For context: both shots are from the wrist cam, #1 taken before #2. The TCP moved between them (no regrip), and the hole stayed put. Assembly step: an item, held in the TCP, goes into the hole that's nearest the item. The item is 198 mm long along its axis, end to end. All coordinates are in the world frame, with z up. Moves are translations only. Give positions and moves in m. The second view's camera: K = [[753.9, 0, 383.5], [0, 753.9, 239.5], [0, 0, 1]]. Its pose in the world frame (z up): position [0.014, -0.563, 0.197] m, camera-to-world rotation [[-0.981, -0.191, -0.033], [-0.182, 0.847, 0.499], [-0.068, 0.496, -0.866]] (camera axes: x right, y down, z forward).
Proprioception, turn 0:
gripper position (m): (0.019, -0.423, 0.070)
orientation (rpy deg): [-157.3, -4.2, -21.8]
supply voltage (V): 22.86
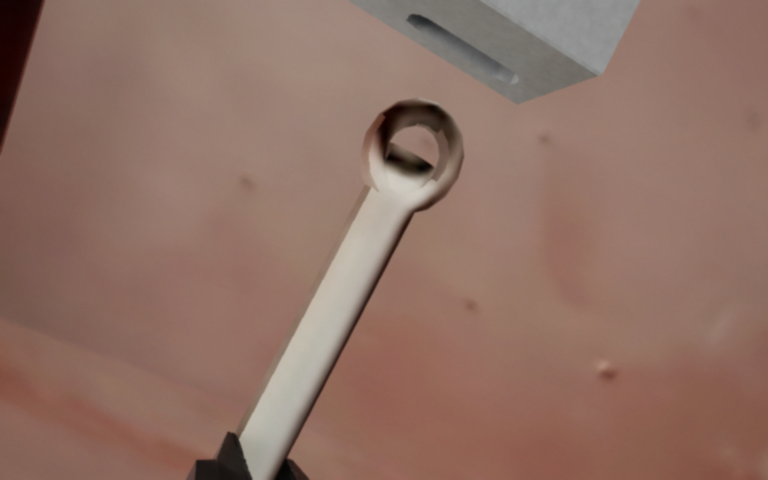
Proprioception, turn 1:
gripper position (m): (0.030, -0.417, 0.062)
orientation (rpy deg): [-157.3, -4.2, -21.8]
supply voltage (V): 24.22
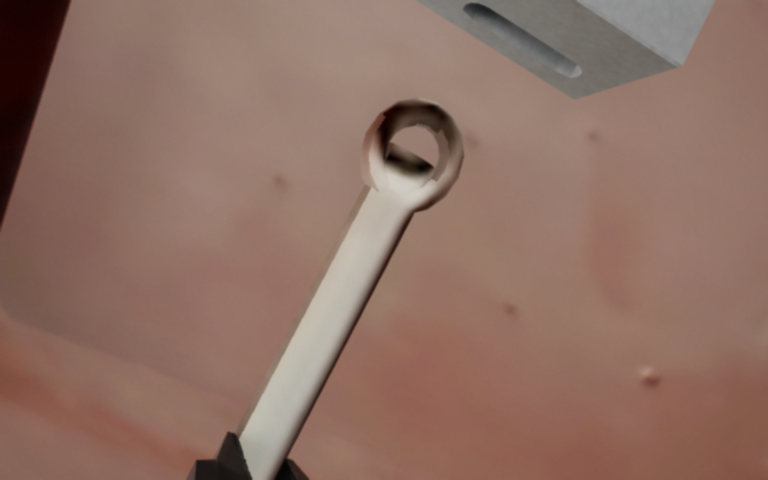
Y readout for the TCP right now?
-0.417 m

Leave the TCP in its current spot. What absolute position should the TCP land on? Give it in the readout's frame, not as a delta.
(0.030, -0.417, 0.062)

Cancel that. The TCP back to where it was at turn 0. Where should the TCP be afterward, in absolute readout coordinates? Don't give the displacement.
(0.019, -0.423, 0.070)
